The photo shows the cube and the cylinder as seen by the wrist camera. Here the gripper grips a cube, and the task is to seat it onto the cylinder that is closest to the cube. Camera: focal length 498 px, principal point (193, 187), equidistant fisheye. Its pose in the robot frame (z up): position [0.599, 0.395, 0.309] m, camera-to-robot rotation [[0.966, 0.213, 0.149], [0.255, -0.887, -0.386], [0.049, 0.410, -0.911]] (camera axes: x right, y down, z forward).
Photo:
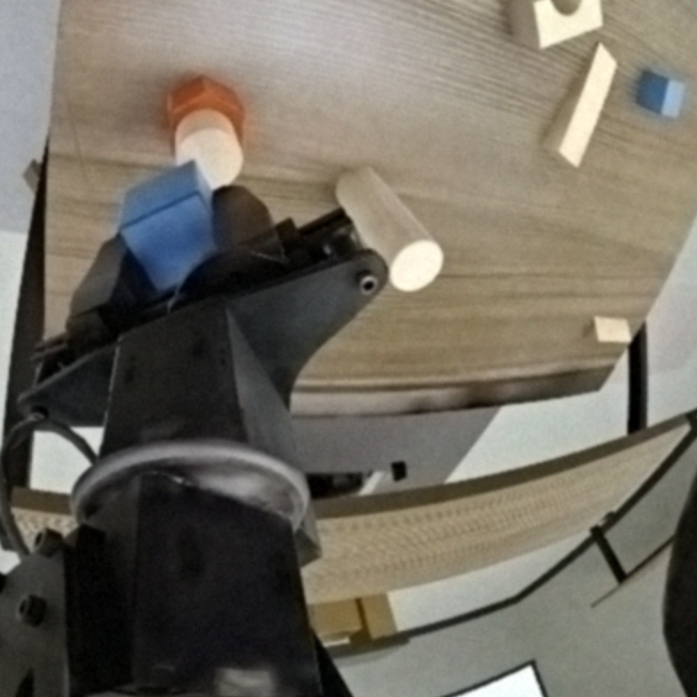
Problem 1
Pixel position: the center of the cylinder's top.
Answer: (209, 160)
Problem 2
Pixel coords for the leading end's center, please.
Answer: (175, 206)
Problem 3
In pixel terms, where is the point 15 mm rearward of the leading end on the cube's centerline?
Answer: (176, 224)
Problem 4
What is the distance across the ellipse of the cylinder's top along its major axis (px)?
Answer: 67
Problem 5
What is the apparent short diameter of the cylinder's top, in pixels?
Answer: 62
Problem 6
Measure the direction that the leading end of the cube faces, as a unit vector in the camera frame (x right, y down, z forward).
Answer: [-0.05, -0.40, 0.92]
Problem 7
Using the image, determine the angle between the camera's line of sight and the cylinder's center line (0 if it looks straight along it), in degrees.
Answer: 22
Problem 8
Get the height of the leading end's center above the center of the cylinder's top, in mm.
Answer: 33.5
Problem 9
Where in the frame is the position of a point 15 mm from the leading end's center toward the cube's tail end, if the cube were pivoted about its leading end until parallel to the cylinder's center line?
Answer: (176, 225)
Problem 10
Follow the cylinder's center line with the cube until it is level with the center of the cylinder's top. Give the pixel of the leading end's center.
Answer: (174, 171)
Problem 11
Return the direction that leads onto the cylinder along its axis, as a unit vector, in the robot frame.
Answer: [0.00, 0.00, -1.00]
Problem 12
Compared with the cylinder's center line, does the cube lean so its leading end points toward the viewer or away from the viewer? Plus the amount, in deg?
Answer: 1 degree away
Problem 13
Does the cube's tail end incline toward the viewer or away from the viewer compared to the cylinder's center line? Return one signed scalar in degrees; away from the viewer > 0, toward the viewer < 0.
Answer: -1
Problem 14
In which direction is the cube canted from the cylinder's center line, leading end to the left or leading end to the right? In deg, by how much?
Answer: 0 degrees
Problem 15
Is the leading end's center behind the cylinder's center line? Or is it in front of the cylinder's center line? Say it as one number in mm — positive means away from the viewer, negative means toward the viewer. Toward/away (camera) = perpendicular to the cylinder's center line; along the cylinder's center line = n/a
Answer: 3.1
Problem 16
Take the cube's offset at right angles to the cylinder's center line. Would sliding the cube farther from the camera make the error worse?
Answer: Yes
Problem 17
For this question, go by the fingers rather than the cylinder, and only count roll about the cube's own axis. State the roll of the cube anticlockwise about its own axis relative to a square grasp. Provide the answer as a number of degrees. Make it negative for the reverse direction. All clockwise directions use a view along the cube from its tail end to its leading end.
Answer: -1
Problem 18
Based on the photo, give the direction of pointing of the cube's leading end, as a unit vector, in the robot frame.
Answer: [0.00, -0.01, -1.00]
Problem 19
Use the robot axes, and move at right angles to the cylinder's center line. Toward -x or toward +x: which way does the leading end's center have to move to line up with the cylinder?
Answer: +x
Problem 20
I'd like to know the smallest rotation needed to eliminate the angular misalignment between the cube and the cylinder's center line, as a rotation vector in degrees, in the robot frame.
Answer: [1, 0, 0]
